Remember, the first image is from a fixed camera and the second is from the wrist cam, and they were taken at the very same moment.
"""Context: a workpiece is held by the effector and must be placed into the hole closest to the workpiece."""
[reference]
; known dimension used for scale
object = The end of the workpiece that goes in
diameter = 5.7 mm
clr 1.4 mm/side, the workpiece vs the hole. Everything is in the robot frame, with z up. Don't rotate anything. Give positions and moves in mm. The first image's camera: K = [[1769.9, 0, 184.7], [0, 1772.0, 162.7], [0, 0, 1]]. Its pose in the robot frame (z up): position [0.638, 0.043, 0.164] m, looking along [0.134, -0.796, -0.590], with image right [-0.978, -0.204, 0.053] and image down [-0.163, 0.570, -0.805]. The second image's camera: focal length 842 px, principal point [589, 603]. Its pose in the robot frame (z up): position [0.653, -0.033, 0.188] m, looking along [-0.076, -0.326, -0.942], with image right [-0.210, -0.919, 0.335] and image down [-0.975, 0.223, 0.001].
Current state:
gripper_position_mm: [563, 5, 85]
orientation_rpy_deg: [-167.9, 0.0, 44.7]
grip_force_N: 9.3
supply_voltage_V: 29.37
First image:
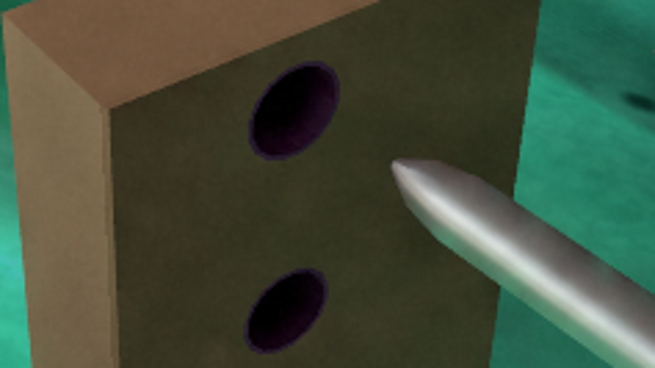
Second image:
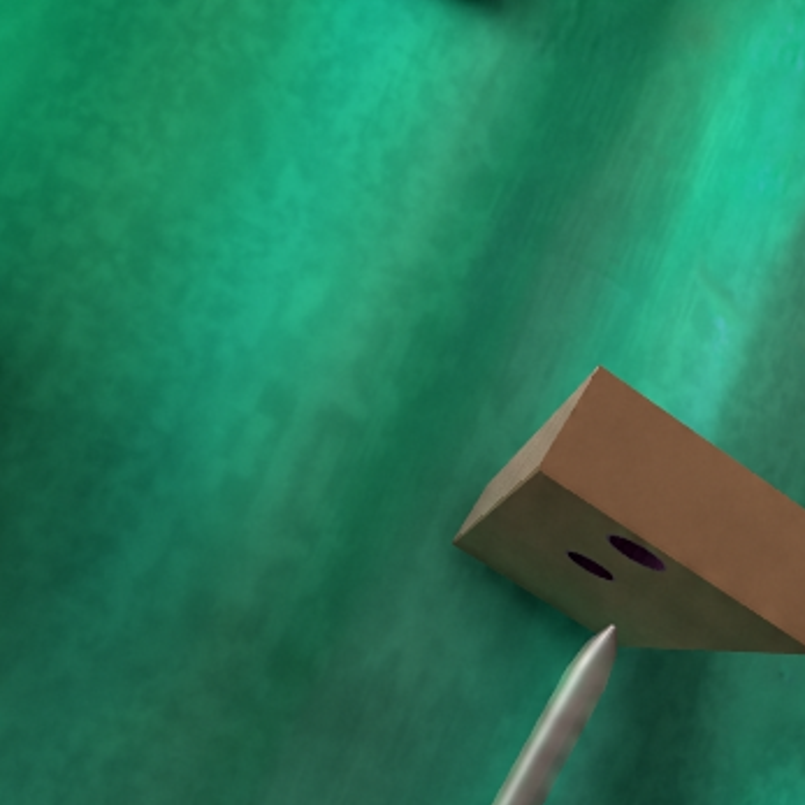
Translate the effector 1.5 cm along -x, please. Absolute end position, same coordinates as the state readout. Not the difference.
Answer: [548, 5, 85]
